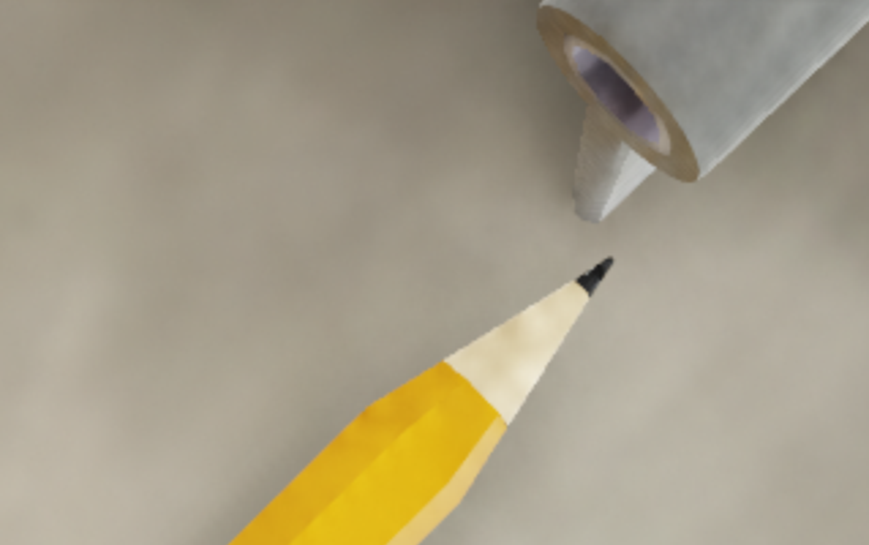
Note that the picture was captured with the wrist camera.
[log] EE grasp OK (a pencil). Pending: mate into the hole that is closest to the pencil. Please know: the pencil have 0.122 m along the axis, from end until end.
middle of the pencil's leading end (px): (612, 258)
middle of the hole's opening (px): (616, 95)
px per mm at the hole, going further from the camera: 4.7
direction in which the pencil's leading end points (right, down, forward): [0.71, -0.70, -0.04]
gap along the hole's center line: 4.8 mm
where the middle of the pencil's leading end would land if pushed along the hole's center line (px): (673, 201)
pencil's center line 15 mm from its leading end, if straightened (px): (421, 438)
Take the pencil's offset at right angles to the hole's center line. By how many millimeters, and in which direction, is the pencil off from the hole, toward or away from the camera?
7.0 mm away from the camera
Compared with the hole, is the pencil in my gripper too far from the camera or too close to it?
It's too far from the camera.
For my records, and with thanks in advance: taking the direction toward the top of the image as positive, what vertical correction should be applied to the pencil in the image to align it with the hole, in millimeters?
+6.5 mm
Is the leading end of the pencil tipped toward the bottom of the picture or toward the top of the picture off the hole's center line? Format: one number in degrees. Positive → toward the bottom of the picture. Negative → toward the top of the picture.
-1
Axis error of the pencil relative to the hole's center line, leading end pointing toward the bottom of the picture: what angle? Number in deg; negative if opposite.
-1
